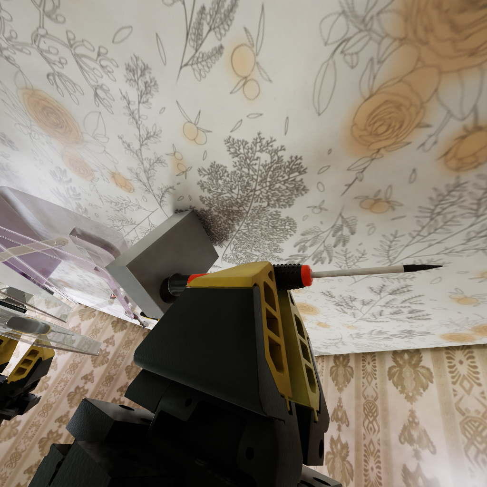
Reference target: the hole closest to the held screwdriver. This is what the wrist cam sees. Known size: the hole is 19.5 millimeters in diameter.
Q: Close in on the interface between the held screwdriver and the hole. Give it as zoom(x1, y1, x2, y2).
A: zoom(120, 220, 220, 320)
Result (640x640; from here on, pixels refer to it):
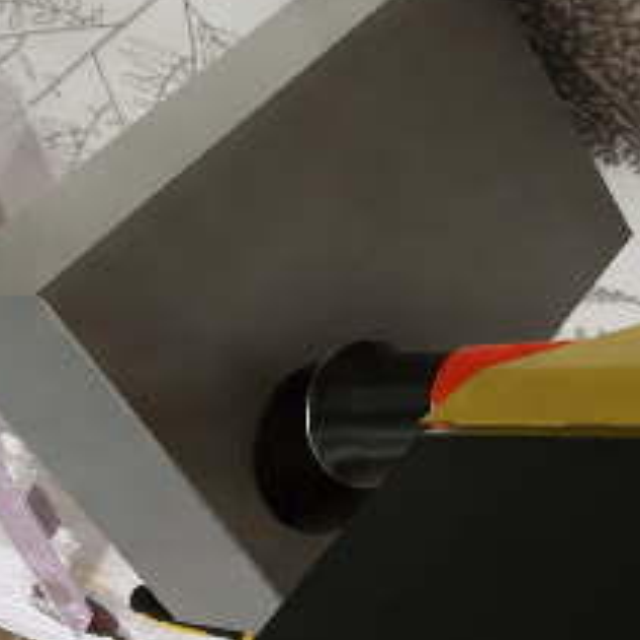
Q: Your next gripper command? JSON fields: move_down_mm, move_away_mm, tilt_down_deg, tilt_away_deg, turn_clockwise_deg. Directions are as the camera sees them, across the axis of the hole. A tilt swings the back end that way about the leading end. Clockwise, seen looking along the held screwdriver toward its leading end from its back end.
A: {"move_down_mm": 3.8, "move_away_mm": 3.1, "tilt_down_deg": 4, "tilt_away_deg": -3, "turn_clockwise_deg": 0}
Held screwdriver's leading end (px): (356, 413)
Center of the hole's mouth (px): (326, 446)
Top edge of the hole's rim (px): (335, 359)
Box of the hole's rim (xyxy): [252, 359, 394, 534]
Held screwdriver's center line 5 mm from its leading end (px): (389, 411)
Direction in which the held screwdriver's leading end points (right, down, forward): [-0.85, 0.14, 0.50]
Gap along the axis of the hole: 8.4 mm
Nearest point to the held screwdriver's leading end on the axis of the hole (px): (375, 448)
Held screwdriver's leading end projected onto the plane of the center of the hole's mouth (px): (307, 411)
